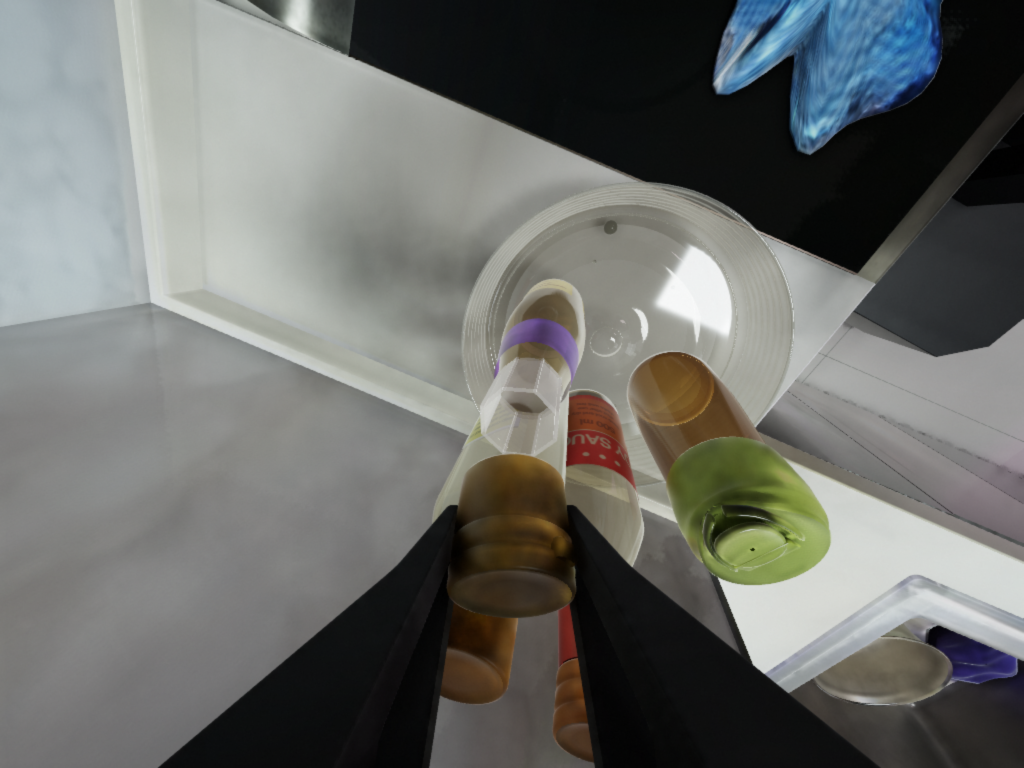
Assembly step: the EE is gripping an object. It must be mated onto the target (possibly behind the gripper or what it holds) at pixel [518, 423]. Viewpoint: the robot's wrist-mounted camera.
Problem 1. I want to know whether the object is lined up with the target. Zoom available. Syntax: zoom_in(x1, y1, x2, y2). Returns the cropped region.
zoom_in(310, 290, 680, 660)
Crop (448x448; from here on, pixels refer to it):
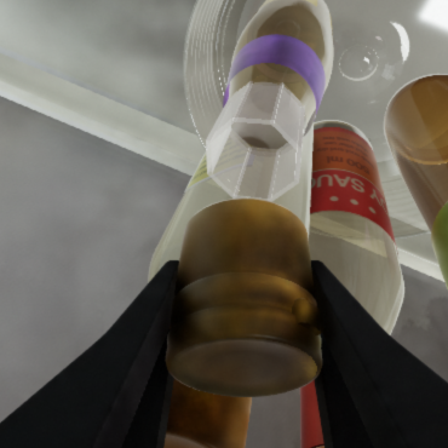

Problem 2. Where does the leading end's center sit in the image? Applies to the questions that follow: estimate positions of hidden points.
(245, 237)

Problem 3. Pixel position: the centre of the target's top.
(252, 161)

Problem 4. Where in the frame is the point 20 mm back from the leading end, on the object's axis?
(244, 309)

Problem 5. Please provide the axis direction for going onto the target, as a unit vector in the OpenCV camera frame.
[0.17, -0.40, 0.90]

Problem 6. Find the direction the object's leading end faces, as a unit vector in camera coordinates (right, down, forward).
[0.01, -0.61, 0.79]

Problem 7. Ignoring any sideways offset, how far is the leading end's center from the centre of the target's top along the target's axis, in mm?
10.2 mm

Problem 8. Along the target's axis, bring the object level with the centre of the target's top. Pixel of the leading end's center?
(251, 214)

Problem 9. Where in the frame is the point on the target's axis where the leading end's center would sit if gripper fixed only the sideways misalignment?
(246, 182)

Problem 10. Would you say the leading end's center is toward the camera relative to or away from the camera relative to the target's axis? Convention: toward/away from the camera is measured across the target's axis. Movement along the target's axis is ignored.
away

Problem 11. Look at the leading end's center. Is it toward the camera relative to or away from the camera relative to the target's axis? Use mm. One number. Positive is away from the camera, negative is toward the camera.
+17.7

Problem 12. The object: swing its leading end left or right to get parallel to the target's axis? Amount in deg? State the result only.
right, 11°

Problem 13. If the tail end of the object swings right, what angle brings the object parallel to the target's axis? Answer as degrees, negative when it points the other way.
-11

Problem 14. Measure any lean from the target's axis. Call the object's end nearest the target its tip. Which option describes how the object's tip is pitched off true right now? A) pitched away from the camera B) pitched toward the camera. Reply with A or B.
B

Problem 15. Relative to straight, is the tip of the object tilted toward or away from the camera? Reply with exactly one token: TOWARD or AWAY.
TOWARD
